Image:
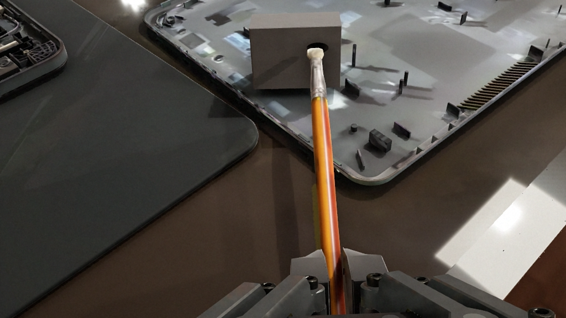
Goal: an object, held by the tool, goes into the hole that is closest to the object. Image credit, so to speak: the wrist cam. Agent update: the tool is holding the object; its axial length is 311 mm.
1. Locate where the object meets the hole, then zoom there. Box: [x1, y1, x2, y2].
[260, 0, 360, 100]
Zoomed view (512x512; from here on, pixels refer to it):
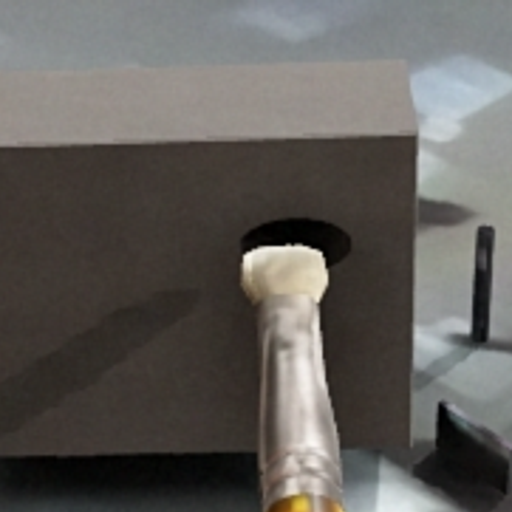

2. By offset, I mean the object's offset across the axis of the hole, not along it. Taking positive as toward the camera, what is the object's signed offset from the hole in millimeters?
+1.8 mm

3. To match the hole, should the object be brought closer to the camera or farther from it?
Farther

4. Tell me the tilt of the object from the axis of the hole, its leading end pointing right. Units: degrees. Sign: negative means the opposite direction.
0

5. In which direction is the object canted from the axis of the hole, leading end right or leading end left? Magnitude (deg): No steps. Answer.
0°

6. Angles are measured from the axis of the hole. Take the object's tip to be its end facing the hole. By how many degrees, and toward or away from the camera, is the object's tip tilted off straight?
18 degrees, toward the camera.

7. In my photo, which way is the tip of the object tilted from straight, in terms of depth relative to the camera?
Toward the camera

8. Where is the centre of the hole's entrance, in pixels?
(295, 246)

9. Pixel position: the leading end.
(282, 247)

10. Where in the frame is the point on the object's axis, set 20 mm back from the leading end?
(291, 365)

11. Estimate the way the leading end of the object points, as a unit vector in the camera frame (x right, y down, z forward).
[-0.01, -0.78, 0.63]

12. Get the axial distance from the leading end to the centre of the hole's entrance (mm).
4.5

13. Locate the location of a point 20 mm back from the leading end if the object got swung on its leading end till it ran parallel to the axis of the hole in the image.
(286, 318)

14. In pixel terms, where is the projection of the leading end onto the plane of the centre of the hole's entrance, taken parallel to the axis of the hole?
(281, 232)

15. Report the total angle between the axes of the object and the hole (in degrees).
18

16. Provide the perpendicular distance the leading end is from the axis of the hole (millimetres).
2.3
